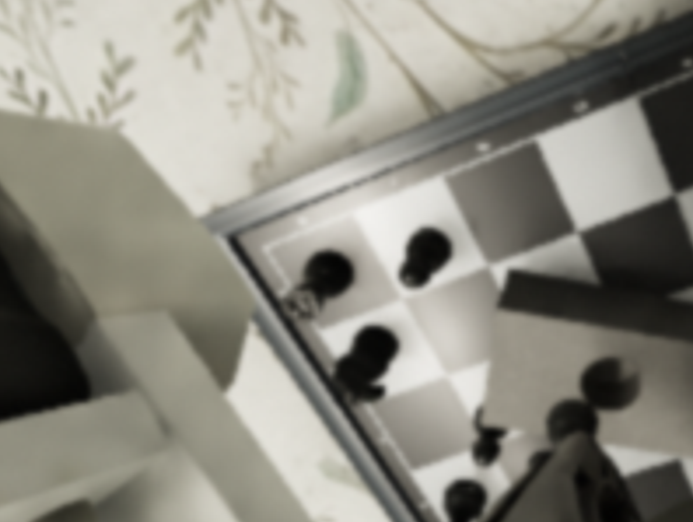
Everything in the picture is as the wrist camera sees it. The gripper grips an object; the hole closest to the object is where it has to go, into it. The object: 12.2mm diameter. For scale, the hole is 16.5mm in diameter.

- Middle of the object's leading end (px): [572, 419]
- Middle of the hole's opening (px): [610, 384]
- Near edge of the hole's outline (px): [612, 357]
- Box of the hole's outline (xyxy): [579, 357, 641, 411]
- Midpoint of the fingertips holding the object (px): [574, 462]
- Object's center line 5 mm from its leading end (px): [571, 431]
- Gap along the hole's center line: 21.9 mm
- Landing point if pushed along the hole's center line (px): [576, 372]

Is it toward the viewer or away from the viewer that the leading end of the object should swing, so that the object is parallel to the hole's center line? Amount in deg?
Unclear from this view: somewhere between 26° toward and 8° away. A closer look or another angle would help.

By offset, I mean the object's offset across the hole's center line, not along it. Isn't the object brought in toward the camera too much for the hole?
Yes

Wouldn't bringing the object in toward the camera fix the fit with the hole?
No

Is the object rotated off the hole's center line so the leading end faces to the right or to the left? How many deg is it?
Can't tell exactly from this view: probably between 28° left and 6° right. I'd look again from closer, or from another side.

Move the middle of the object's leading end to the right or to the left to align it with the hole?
Right
